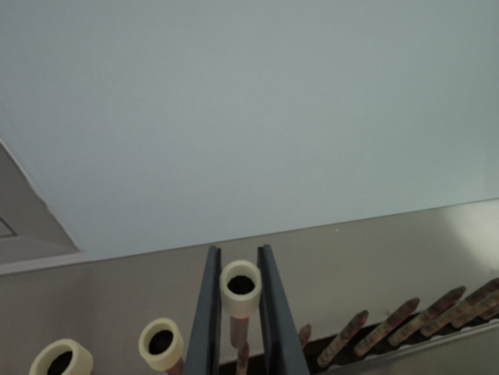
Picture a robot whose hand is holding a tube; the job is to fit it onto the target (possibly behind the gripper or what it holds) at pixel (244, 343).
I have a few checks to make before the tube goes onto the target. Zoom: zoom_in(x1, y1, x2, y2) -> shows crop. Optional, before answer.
zoom_in(190, 275, 290, 375)
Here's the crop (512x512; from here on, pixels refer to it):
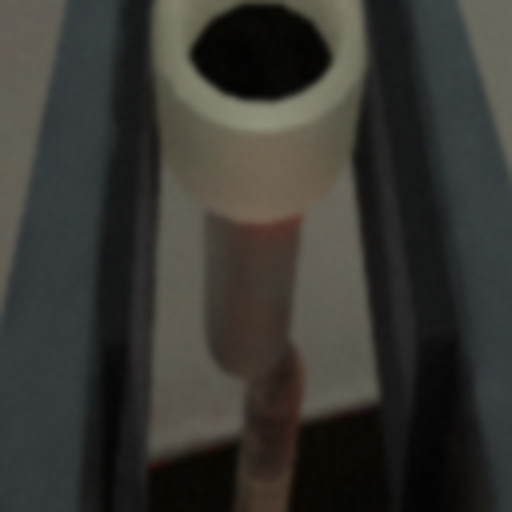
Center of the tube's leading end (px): (247, 329)
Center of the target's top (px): (279, 348)
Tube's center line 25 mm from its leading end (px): (251, 262)
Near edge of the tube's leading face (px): (242, 379)
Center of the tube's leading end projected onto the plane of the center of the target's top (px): (247, 333)
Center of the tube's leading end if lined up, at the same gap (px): (279, 344)
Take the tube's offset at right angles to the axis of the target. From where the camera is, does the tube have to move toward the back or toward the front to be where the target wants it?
front
